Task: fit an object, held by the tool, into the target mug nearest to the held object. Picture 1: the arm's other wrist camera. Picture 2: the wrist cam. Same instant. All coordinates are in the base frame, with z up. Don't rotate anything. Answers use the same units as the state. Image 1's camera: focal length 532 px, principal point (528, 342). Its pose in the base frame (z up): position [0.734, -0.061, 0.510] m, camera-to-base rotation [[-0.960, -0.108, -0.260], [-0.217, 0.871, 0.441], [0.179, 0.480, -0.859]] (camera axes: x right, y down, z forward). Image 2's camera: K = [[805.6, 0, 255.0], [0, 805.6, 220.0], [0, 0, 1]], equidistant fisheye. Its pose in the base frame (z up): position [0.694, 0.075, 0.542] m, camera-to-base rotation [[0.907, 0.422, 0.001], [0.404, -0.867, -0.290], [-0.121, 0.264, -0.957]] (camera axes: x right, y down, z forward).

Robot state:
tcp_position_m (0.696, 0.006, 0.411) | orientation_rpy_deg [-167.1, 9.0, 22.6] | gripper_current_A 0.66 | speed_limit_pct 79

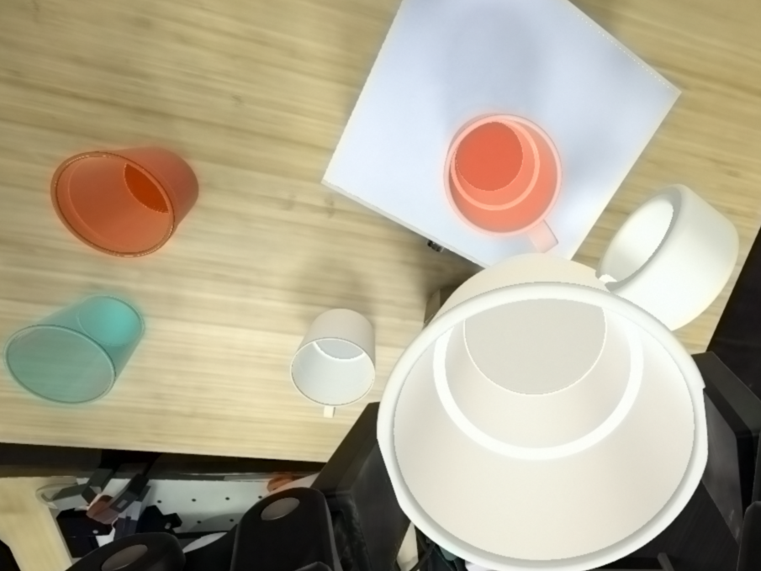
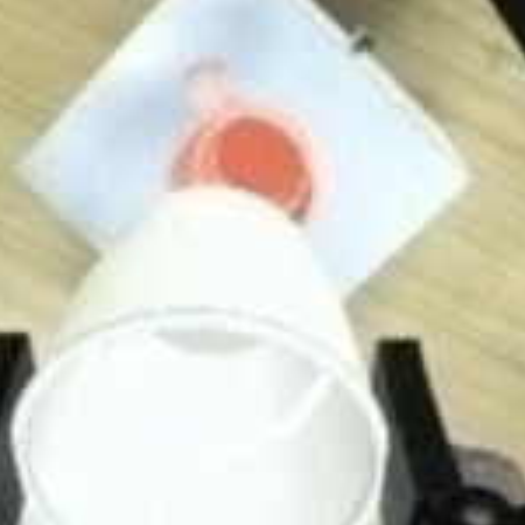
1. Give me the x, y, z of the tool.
(0.696, 0.006, 0.411)
